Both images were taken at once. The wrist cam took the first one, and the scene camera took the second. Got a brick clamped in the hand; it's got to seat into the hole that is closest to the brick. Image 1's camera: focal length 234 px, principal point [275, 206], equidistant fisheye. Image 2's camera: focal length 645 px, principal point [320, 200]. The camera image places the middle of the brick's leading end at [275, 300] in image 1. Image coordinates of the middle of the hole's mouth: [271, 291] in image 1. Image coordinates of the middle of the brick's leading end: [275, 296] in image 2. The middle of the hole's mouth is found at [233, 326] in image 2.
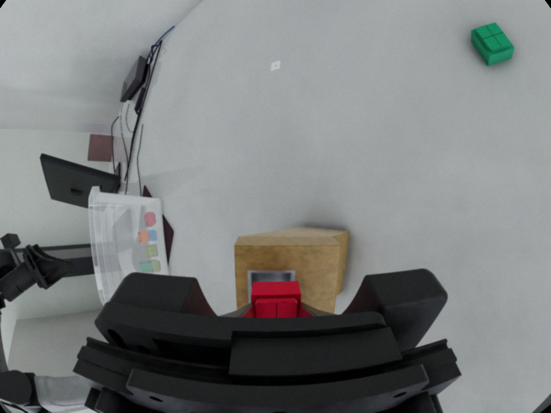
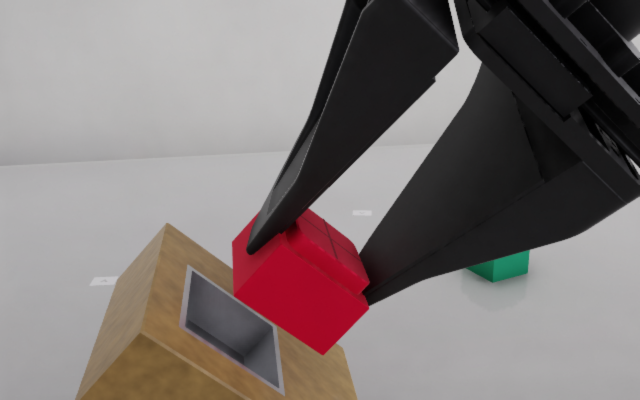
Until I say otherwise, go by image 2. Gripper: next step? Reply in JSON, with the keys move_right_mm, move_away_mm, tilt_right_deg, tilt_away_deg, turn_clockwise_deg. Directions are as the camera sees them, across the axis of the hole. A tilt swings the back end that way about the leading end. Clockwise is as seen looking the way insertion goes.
{"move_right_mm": -2.9, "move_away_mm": -1.3, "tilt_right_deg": 0, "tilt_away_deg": 1, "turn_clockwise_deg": 2}
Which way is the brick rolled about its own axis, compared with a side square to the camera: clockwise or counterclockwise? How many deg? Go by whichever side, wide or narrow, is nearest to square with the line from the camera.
Counterclockwise, 24°
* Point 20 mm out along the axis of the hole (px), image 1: [271, 304]
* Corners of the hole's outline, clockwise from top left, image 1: [250, 272], [292, 272], [291, 308], [251, 308]
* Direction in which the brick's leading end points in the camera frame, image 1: [-0.02, -0.14, 0.99]
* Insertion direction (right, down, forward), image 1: [-0.03, -0.12, 0.99]
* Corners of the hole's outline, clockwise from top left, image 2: [192, 270], [272, 326], [279, 388], [185, 326]
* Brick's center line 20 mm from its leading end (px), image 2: [320, 247]
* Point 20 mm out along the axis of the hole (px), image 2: [278, 278]
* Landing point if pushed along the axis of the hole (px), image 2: [241, 332]
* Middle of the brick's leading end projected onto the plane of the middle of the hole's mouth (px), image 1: [275, 291]
